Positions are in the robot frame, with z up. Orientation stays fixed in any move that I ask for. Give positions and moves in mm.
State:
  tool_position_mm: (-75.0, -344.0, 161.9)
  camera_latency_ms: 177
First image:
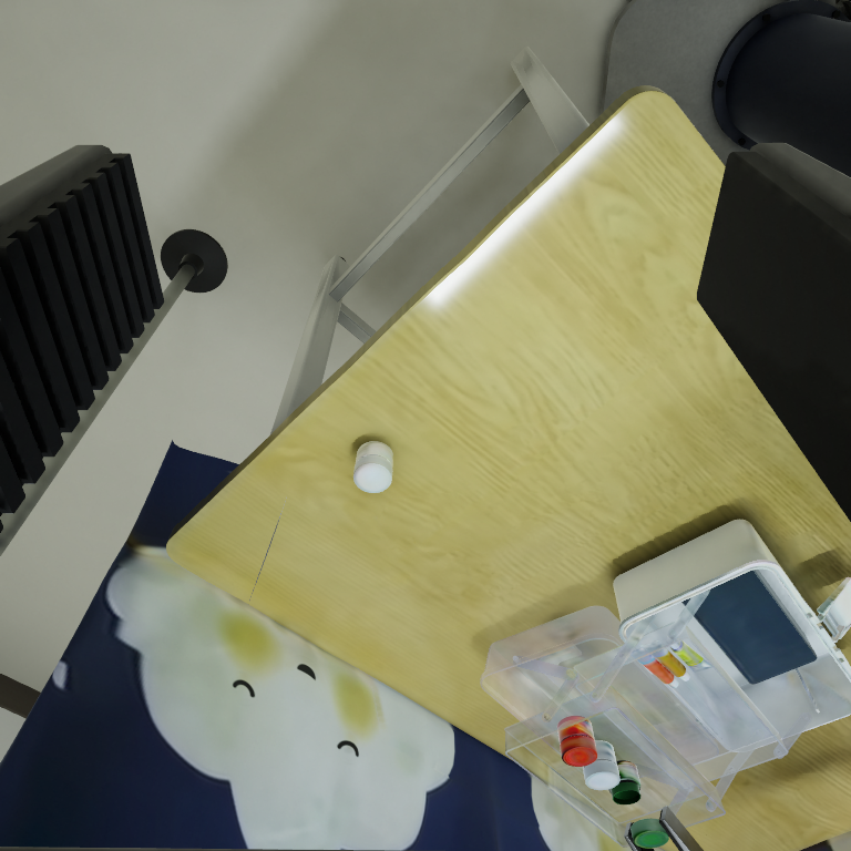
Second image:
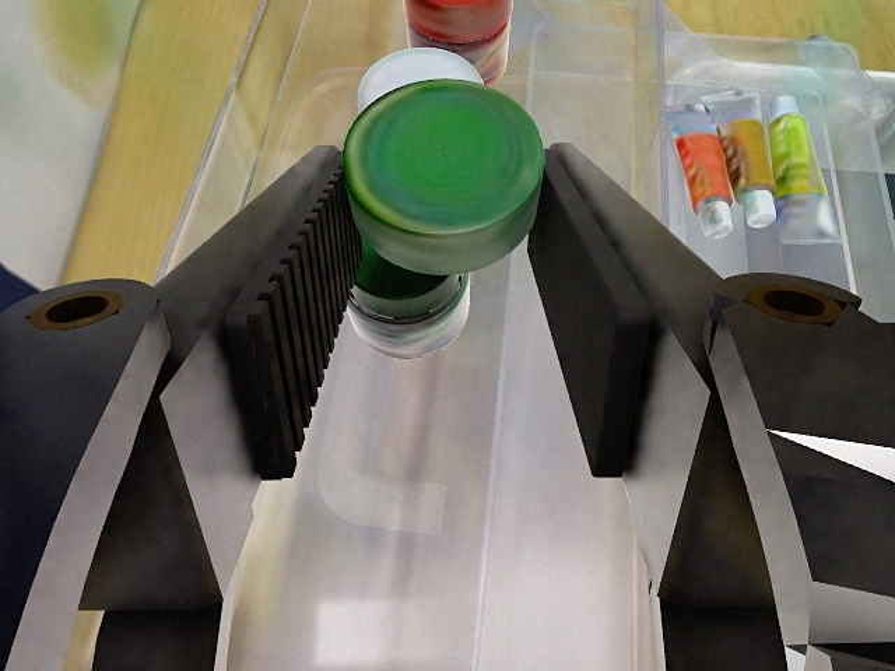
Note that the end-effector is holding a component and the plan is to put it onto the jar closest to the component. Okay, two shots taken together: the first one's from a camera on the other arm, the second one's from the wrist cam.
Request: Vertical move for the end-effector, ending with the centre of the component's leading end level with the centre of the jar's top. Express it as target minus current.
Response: (0.0, 0.0, -29.4)
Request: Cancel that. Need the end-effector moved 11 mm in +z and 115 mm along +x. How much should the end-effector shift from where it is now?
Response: (115.0, 0.0, 11.0)
